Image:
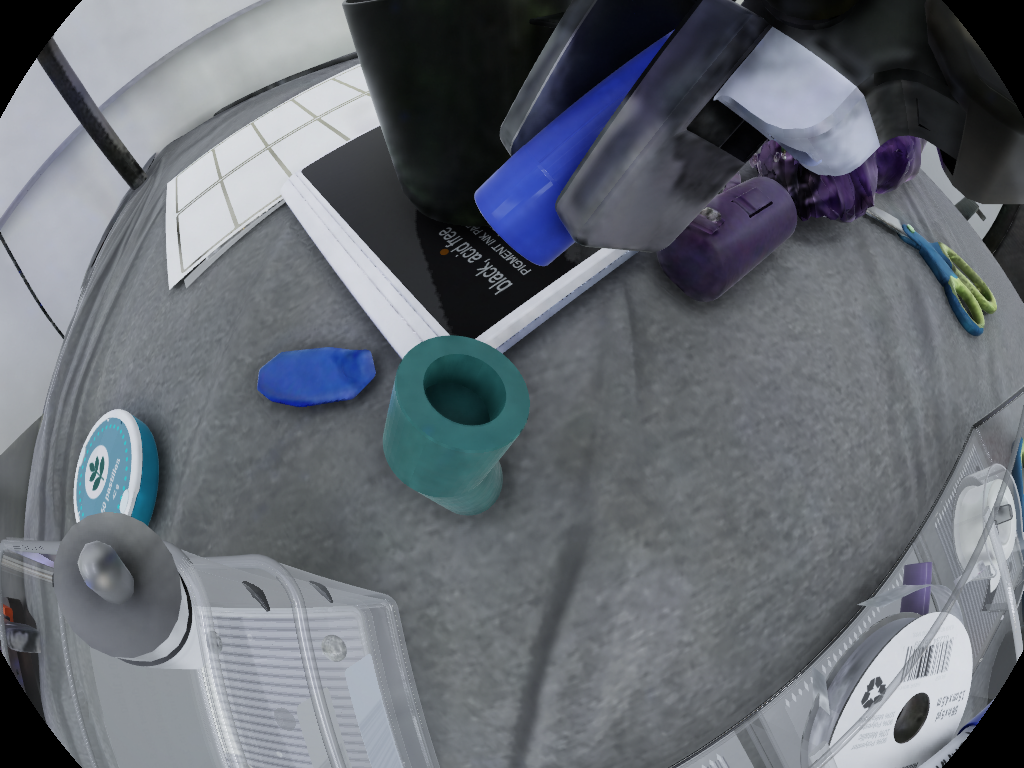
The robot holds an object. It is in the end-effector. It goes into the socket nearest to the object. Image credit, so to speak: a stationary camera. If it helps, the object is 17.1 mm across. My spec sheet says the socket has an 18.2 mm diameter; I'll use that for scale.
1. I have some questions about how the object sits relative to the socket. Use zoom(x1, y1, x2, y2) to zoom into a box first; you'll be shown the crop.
zoom(310, 80, 700, 470)
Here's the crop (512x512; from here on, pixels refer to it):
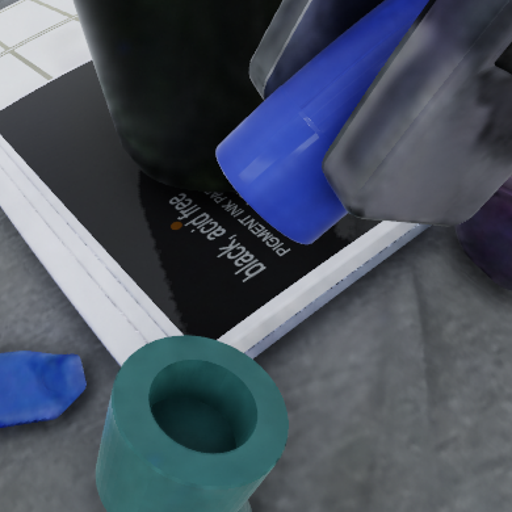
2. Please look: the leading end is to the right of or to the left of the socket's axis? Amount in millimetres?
Left, 4.6 mm
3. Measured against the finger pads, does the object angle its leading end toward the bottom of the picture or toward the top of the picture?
Down
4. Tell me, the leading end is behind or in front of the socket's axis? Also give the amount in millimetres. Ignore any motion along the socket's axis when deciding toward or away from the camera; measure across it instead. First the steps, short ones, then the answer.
Leading end at [265, 194], socket at [204, 403]
Gap along the axis ≈ 34.3 mm
Pushed straight in, it lands at [191, 363]
Its miss has a component of 31.6 px away from the viewer
Scale that way ≈ 4.62 px/mm
Offset = 31.6 / 4.62 = 6.8 mm
Answer: Behind, 6.8 mm
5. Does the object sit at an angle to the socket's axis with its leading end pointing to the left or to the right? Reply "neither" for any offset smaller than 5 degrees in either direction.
Left
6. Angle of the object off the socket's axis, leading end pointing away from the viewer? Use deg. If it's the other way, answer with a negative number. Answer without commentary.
-12
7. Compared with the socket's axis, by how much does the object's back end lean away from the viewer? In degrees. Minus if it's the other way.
12
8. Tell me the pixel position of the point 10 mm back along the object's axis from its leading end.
[323, 141]
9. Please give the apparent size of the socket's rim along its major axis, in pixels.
113 px
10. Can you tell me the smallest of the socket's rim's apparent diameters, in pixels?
88 px
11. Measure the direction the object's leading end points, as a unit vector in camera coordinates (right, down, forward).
[-0.70, 0.51, 0.50]
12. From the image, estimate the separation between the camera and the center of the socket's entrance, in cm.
8.4 cm
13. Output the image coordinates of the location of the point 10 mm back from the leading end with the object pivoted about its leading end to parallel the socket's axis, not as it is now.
[296, 127]
